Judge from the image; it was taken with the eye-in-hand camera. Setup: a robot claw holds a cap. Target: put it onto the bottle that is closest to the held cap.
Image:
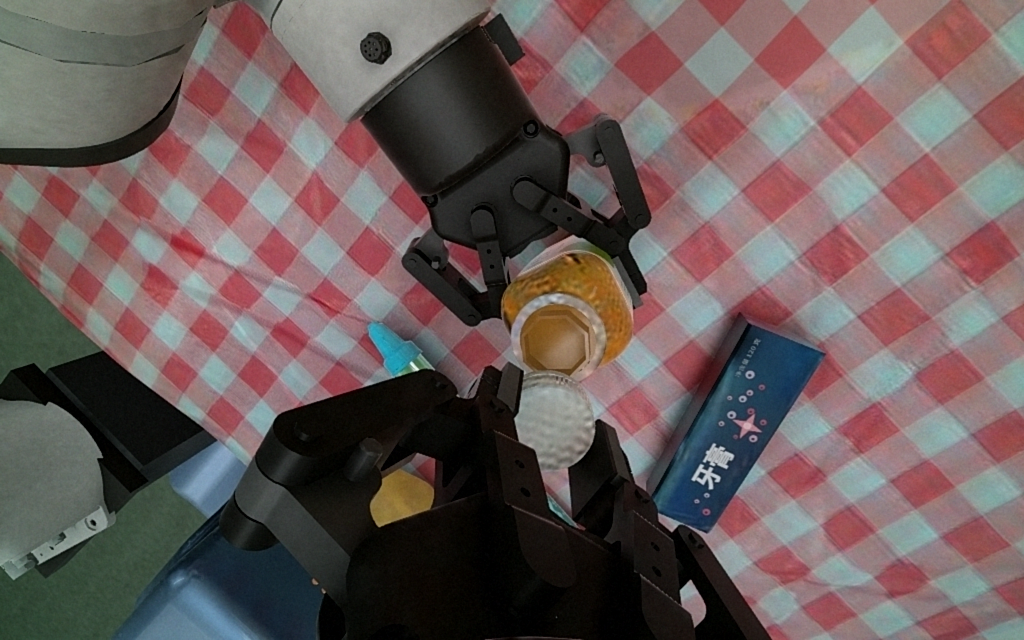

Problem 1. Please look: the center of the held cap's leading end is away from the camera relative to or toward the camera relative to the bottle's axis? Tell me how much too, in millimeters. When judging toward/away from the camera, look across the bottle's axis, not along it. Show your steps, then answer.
Leading end at (545, 413), bottle at (554, 348)
Gap along the axis ≈ 23.6 mm
Pushed straight on, it lands at (552, 388)
Its miss has a component of 39.2 px away from the camera
Scale that way ≈ 2.2 px/mm
Offset = 39.2 / 2.2 = 17.8 mm
Final answer: Away, 17.8 mm
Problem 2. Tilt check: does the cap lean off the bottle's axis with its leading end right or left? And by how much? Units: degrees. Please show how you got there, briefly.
Leading end at (545, 413)
10 mm back along its center line: (545, 425)
If it were straight, that would be at (541, 425)
The difference has a component of 3.8 px right
At about 2.77 px/mm, that's 3.8 / 2.77 = 1.4 mm
Its tail end leans asin(1.4 / 10) = 8° that way, so its leading end points left
Final answer: Left, 8°
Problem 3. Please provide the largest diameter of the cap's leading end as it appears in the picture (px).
93 px
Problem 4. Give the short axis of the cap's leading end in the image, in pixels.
84 px
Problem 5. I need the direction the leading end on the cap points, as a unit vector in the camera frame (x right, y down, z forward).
[0.05, -0.27, 0.96]
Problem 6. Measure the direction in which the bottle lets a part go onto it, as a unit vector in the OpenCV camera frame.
[0.19, -0.26, 0.95]
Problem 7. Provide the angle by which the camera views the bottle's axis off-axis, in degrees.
20°
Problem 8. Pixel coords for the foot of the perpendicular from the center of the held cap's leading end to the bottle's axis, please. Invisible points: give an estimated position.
(547, 368)
